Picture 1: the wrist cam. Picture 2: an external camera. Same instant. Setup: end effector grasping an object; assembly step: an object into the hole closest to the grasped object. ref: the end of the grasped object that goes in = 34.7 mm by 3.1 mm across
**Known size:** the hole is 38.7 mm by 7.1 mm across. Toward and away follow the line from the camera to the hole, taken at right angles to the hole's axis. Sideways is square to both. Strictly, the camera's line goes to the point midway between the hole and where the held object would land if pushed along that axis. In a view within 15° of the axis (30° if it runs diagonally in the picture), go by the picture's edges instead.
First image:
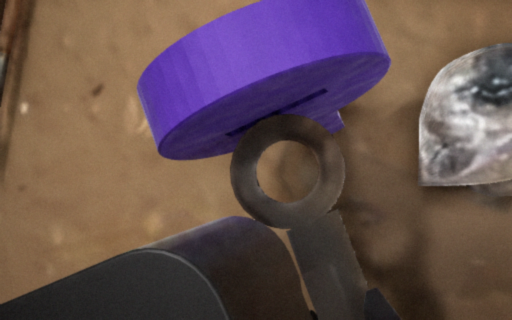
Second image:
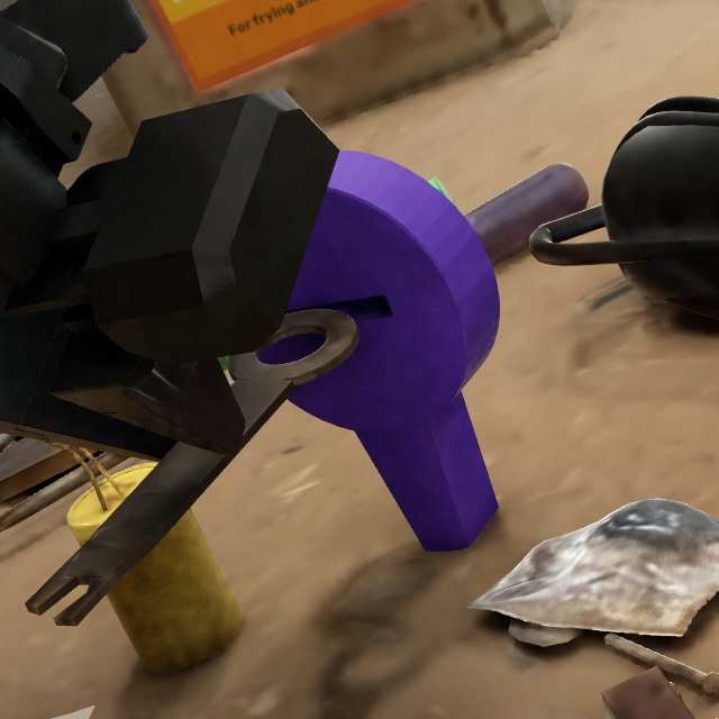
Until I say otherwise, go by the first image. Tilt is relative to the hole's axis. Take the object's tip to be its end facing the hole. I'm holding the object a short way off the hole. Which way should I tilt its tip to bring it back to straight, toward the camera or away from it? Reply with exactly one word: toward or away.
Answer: away
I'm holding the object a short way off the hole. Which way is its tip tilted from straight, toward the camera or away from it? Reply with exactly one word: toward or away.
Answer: toward
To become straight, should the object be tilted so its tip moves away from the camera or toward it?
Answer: It should be tilted so its tip moves away from the camera.
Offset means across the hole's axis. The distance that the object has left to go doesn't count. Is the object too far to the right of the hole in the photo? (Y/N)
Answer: N
